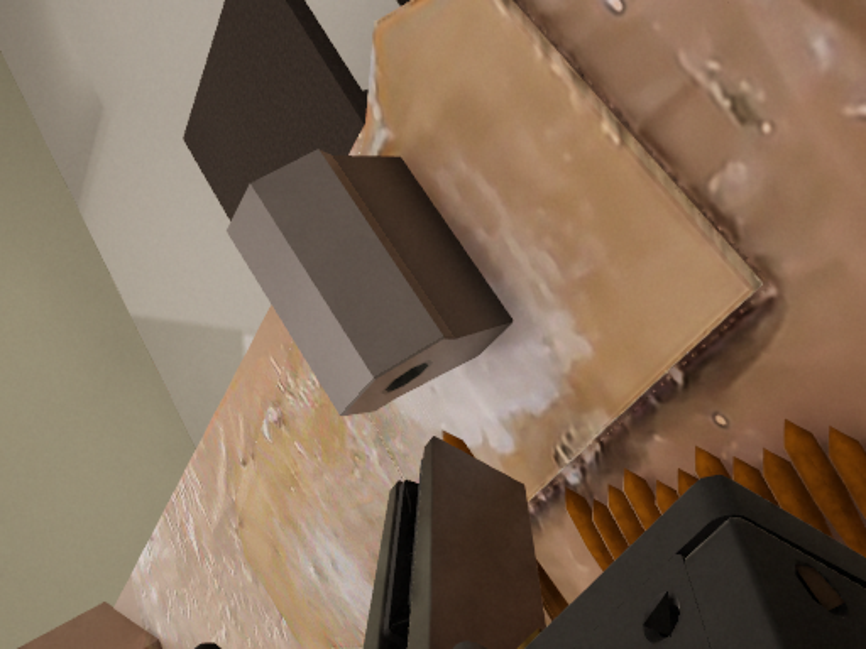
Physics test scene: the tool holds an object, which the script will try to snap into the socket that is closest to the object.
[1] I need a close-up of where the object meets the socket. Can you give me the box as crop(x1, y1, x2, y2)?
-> crop(320, 310, 490, 480)
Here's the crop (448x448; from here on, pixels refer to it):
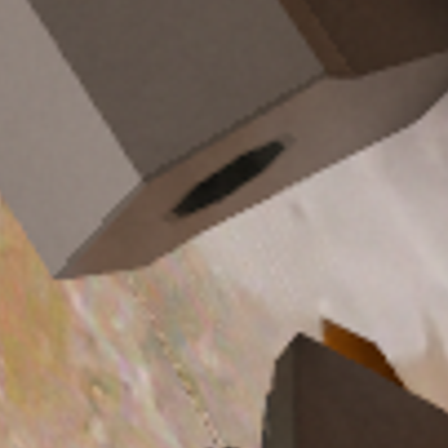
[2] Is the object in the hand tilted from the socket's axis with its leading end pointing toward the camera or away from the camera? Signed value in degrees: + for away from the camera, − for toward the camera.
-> 5
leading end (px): x=321, y=316
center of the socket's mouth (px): x=229, y=179
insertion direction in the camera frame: [-0.54, -0.81, 0.24]
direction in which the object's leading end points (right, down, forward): [-0.53, -0.79, 0.32]
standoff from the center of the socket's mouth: 14.8 mm
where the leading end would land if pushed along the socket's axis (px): x=235, y=183
